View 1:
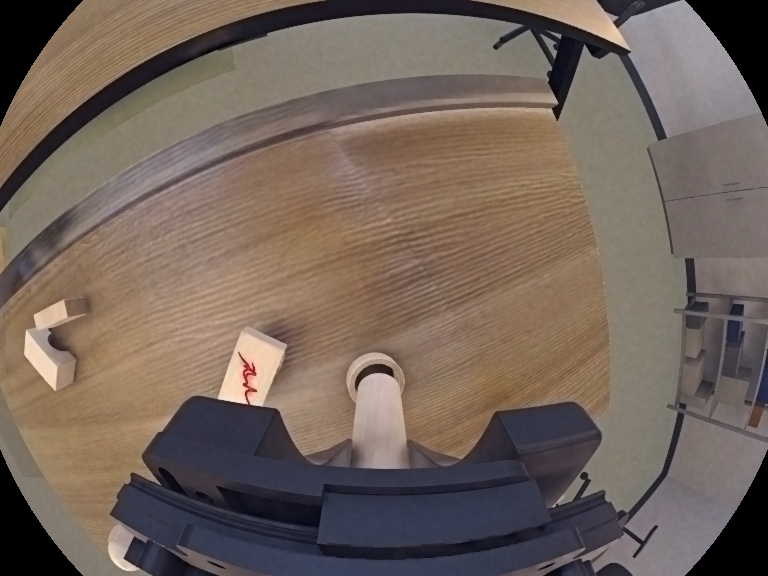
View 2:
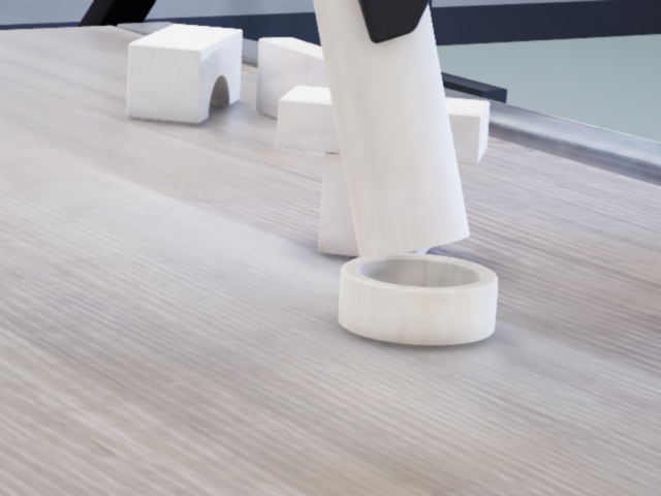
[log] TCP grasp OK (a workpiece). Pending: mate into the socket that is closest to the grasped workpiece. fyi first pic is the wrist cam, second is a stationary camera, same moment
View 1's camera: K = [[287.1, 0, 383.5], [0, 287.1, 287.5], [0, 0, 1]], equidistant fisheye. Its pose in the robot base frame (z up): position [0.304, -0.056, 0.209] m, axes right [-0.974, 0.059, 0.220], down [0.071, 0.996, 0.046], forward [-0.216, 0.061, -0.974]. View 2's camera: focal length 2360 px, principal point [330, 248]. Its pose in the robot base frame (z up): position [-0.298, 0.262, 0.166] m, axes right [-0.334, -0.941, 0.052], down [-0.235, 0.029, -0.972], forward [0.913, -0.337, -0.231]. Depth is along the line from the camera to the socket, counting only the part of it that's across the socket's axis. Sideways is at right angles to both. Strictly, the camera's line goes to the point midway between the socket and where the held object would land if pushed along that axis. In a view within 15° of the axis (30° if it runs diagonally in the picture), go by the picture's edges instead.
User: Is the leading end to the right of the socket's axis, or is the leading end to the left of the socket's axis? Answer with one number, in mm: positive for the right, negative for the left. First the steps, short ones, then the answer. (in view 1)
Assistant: Leading end at [378, 391], socket at [377, 385]
Gap along the axis ≈ 7.0 mm
Pushed straight in, it lands at [376, 387]
Its miss has a component of 1.3 px to the left
Scale that way ≈ 1.37 px/mm
Offset = 1.3 / 1.37 = 0.9 mm
=> -0.9

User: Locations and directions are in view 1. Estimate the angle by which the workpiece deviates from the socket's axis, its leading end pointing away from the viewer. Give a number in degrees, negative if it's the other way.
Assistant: -5

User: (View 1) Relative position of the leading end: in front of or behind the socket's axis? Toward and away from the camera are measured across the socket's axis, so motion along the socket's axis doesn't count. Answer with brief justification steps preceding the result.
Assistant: View 1: leading end at [378, 391], socket at [377, 385]
View 2: leading end at [414, 245], socket at [419, 270]
Let g be the gap along the axis, d the offset away from view 1's camera, and s the offset to the right in view 1
s ≈ -0.9 mm
In view 1 it looks 4.4 mm out along the axis: 0.42 g + 0.91 d = 4.4
In view 2 it looks 6.7 mm out along the axis: 0.97 g - 0.17 d - 0.17 s = 6.7
Solving: g = 7.0 mm, d = 1.6 mm
=> Behind
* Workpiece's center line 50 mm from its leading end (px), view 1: [379, 439]
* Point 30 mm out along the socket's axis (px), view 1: [386, 402]
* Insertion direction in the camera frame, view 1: [-0.22, -0.05, 0.97]
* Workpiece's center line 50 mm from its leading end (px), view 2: [380, 61]
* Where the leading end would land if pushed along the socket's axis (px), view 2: [413, 270]

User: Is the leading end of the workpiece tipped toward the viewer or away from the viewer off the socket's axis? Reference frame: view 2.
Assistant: Toward

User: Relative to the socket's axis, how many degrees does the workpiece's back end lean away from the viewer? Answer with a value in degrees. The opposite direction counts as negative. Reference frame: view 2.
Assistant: 8

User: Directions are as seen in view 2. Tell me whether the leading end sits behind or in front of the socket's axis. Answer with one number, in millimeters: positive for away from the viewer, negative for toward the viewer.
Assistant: -0.5
